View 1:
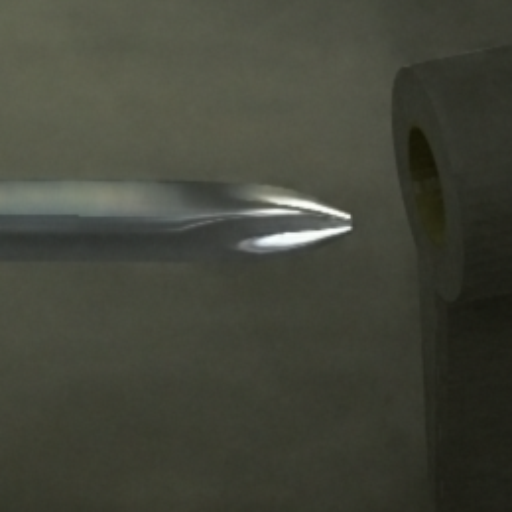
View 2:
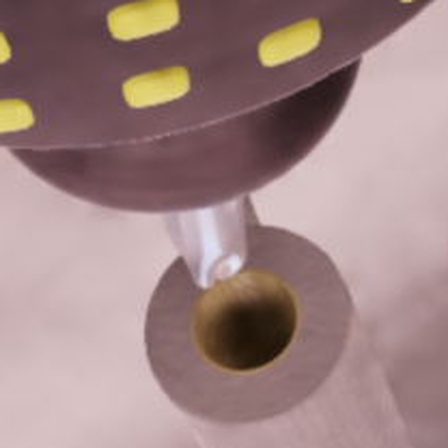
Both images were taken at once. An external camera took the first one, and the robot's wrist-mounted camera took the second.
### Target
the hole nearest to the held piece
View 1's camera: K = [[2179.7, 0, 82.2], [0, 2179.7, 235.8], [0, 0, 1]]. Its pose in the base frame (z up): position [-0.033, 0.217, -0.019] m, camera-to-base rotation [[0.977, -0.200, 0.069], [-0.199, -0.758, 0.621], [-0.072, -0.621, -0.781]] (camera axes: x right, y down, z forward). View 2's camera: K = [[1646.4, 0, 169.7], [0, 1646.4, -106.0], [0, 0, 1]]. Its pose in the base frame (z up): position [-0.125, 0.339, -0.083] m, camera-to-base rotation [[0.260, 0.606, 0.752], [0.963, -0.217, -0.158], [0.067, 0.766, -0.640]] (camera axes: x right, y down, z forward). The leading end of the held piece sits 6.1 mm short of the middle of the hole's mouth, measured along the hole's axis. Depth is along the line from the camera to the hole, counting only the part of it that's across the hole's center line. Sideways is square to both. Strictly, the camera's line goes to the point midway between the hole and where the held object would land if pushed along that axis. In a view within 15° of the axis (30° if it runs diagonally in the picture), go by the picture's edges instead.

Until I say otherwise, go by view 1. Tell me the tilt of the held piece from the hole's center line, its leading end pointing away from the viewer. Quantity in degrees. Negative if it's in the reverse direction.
0
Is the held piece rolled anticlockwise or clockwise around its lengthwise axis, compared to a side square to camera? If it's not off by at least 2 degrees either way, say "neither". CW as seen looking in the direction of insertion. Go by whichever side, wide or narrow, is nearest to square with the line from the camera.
Clockwise
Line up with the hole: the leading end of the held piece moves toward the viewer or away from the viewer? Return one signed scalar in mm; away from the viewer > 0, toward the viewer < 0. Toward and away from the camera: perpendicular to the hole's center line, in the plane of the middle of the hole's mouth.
-0.5
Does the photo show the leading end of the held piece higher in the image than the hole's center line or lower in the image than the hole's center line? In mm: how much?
1.7 mm lower
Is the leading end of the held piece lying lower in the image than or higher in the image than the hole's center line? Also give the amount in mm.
1.7 mm lower
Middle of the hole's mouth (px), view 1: (426, 184)
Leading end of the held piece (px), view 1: (350, 223)
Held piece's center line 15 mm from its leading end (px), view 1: (148, 222)
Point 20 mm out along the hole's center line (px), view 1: (162, 238)
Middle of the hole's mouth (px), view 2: (245, 320)
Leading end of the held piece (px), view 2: (214, 276)
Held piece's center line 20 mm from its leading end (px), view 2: (197, 182)
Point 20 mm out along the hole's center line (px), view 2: (185, 211)
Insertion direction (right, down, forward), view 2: [0.26, 0.61, 0.75]
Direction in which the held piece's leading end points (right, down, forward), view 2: [0.09, 0.53, 0.84]
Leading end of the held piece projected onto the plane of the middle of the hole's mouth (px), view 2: (231, 306)
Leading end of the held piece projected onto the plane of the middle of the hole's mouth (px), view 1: (429, 207)
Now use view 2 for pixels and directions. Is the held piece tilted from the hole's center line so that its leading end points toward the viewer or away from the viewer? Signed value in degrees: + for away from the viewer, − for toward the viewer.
+10
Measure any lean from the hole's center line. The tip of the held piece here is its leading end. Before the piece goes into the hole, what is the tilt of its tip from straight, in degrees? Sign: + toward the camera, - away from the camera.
-10°
